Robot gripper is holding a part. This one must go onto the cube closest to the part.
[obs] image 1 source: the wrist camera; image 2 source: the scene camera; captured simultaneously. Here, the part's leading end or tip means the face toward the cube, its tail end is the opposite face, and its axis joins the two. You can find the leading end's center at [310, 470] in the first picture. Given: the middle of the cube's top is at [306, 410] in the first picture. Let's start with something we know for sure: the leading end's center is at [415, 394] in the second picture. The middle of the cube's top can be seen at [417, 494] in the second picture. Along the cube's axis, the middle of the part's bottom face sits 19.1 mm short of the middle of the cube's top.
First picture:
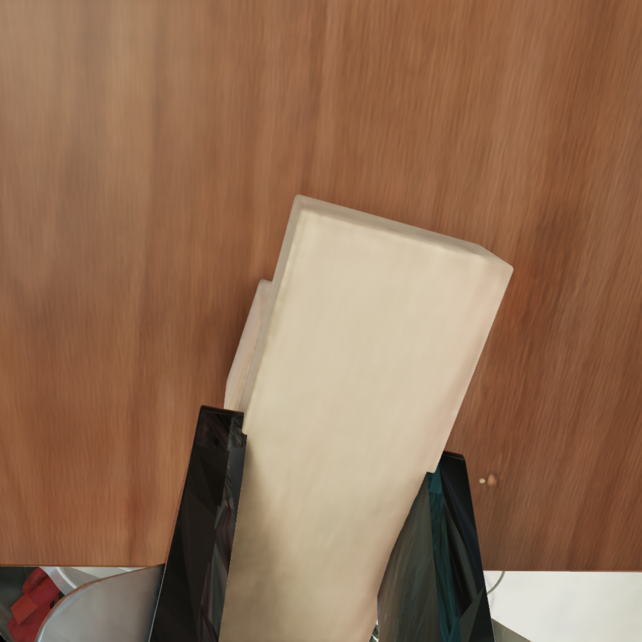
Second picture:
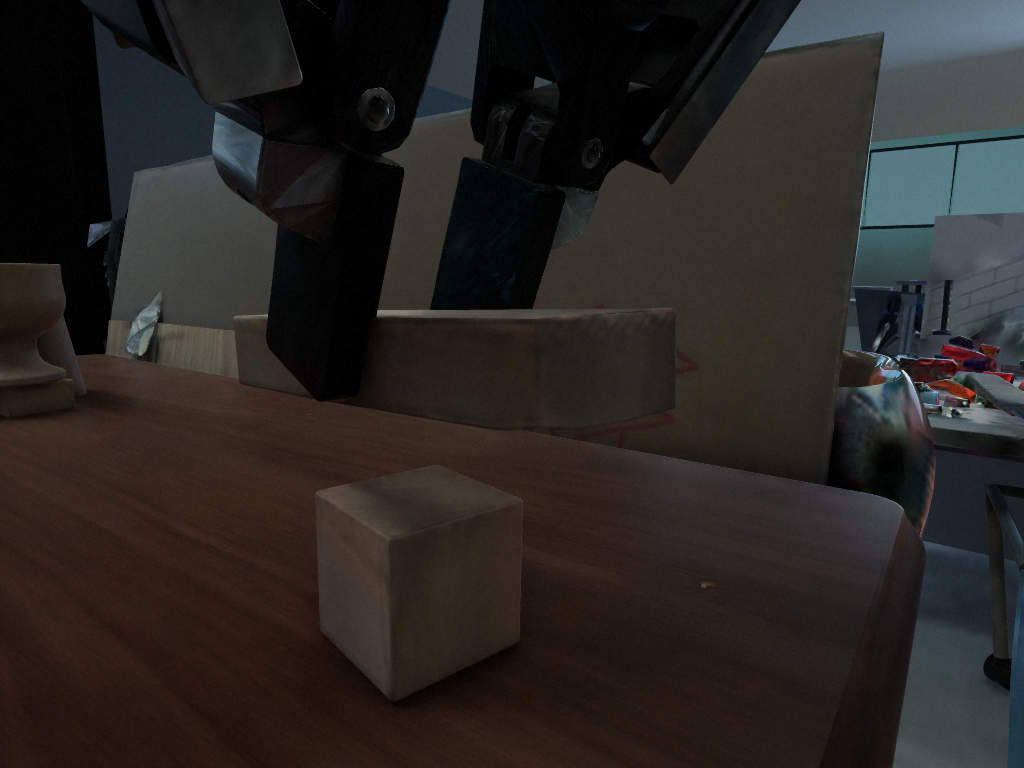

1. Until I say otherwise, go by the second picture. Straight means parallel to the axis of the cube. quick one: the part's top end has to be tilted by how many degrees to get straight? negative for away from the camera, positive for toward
+2°
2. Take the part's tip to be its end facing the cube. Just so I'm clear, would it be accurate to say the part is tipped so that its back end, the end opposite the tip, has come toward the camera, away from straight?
No
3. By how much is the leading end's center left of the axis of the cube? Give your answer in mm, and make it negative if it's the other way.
+0.1
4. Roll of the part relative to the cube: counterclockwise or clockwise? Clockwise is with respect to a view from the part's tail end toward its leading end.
counterclockwise
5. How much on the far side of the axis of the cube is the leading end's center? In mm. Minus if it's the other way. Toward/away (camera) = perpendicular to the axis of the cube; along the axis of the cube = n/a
-0.7
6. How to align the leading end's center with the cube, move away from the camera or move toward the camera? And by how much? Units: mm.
away, 0.7 mm
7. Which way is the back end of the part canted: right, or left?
It's canted left.
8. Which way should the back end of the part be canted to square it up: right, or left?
It should be canted right.
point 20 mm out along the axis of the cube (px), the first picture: [314, 471]
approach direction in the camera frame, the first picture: [-0.09, -0.38, 0.92]
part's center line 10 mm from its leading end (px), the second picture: [412, 339]
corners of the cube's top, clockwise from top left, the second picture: [311, 489], [438, 462], [527, 498], [389, 539]
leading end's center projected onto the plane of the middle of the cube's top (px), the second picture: [417, 495]
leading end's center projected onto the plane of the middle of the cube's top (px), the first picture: [303, 412]
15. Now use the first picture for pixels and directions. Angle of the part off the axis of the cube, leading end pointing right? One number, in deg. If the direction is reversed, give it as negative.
0
